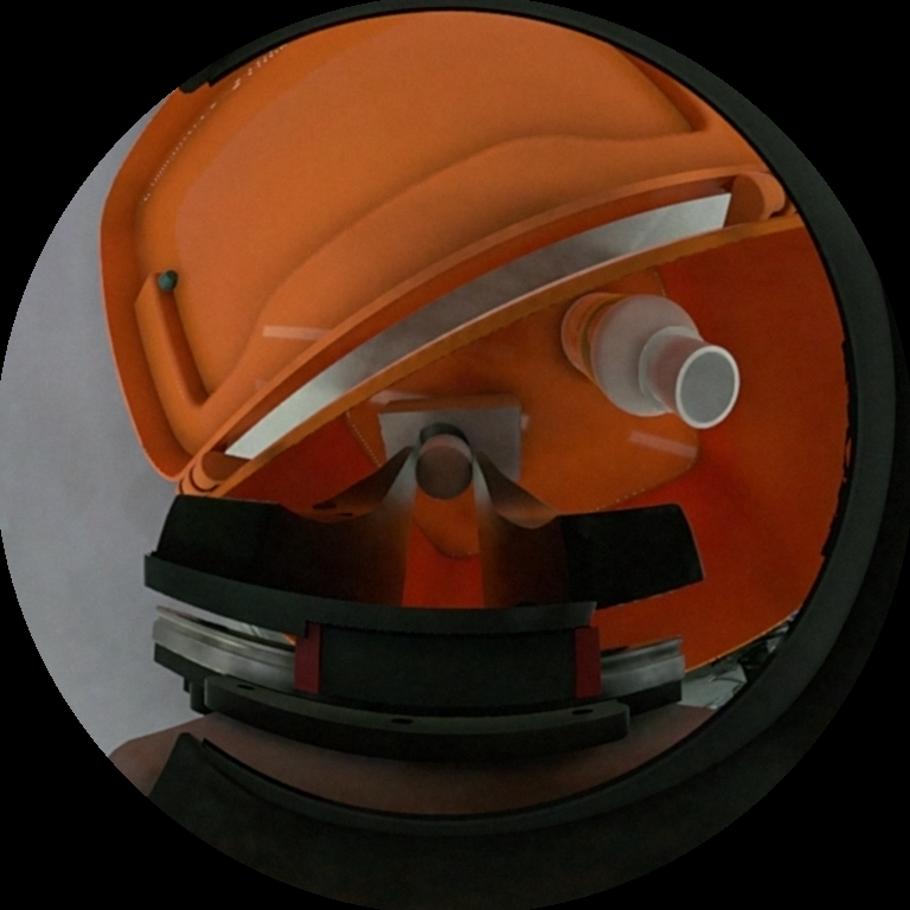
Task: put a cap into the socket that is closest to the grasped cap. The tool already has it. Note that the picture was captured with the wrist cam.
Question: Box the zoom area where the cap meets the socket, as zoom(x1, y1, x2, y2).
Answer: zoom(380, 400, 500, 520)
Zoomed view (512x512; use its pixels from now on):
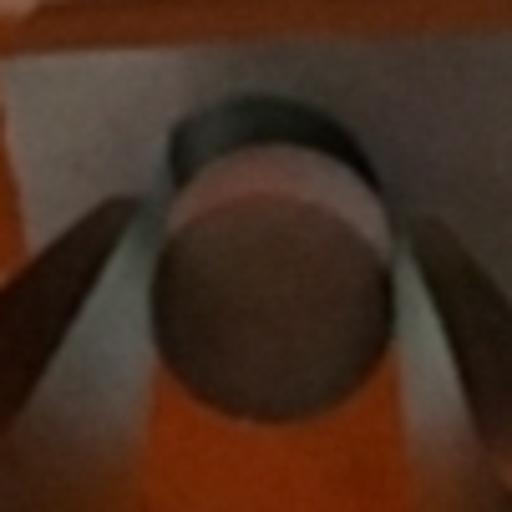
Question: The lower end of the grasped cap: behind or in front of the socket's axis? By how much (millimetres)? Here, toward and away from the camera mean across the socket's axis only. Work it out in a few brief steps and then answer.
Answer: Leading end at (277, 258), socket at (262, 201)
Gap along the axis ≈ 5.1 mm
Pushed straight in, it lands at (282, 238)
Its miss has a component of 29.1 px away from the viewer
Scale that way ≈ 7.04 px/mm
Offset = 29.1 / 7.04 = 4.1 mm
Answer: Behind, 4.1 mm
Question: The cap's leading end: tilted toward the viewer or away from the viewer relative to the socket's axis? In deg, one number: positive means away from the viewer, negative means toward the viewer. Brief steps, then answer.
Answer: If it were straight, the cap would be seen about 31° from end-on
It's seen about 18° from end-on
Its tail end leans 31 - 18 = 13° toward the viewer, so its leading end points away from the viewer
Answer: 13
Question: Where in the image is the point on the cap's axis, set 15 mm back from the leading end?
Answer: (271, 300)
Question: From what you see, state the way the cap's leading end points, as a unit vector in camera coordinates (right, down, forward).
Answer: [0.01, -0.29, 0.96]
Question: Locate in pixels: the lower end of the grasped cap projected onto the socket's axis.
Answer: (256, 221)
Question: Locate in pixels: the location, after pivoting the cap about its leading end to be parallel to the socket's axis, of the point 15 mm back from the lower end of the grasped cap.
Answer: (258, 324)
